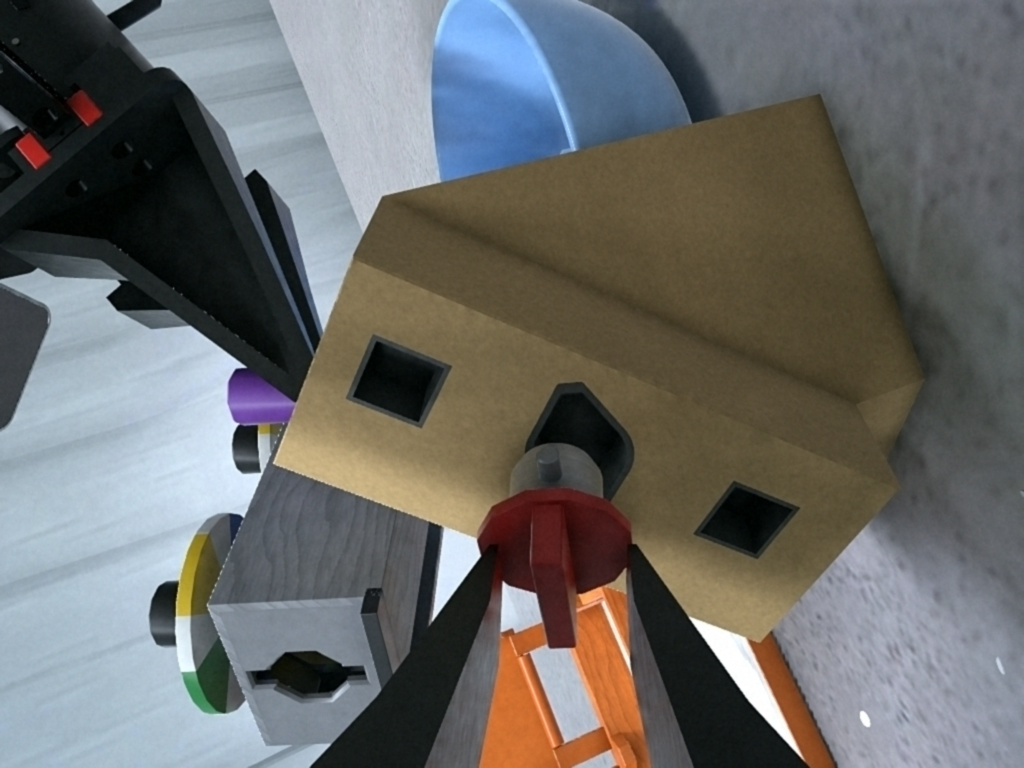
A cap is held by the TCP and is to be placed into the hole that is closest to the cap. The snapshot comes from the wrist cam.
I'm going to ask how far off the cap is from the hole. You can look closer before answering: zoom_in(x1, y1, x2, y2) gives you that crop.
zoom_in(360, 330, 710, 680)
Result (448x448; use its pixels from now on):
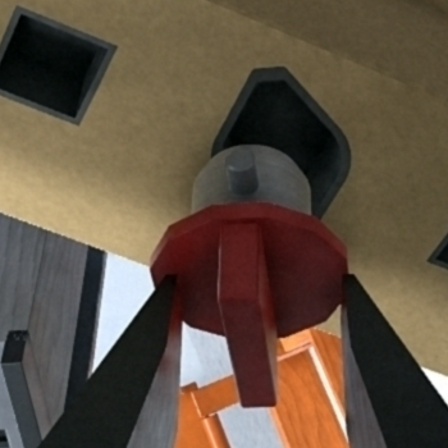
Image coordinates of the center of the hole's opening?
(280, 159)
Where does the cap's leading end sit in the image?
(251, 177)
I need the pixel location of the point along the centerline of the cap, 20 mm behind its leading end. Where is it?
(250, 289)
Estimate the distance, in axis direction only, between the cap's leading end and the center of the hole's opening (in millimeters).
6.5
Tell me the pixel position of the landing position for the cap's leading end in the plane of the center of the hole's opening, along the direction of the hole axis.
(251, 151)
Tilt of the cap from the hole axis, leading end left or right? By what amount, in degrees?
1° right
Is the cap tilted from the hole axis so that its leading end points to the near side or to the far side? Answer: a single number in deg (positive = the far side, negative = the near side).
-10
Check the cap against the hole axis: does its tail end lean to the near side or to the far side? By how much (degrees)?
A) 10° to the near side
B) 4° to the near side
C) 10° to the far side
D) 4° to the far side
C
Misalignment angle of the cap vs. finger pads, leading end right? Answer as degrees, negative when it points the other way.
0
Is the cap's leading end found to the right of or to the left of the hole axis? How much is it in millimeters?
4.4 mm left
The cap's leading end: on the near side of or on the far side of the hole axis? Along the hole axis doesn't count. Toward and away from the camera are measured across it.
Near side
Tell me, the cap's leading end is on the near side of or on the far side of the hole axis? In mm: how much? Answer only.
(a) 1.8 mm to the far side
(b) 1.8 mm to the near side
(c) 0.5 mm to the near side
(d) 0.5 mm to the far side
b
